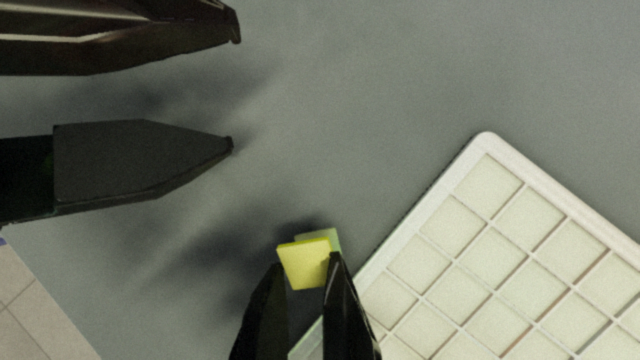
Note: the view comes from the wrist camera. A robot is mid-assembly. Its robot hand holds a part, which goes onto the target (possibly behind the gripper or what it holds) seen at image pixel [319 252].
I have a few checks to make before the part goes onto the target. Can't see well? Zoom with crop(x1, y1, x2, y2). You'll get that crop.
crop(250, 200, 380, 330)
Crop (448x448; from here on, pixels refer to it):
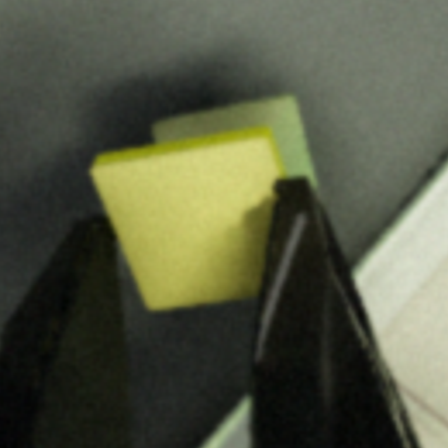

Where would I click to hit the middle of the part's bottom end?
(208, 214)

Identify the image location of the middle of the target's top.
(238, 181)

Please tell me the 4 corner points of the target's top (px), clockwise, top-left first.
(149, 125), (294, 95), (328, 238), (185, 266)

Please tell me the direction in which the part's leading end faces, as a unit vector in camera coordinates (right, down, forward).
[0.14, -0.38, 0.91]

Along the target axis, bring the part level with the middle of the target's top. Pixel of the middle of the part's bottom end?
(230, 146)

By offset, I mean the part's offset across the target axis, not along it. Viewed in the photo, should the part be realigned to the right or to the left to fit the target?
Right

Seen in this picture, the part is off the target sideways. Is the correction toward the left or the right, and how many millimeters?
Toward the right, 3.2 mm

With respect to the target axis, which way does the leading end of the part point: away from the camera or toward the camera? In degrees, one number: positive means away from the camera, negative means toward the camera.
-17

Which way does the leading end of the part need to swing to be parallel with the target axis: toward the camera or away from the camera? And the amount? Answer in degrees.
away, 17 degrees

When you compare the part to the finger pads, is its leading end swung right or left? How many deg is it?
Hard to tell from this view: somewhere between 24 degrees left and 15 degrees right. I'd look again from closer, or from another side.

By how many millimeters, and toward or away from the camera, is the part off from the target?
5.9 mm toward the camera.

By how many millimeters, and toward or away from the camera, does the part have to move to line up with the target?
5.9 mm away from the camera.

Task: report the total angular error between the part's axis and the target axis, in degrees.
17 degrees
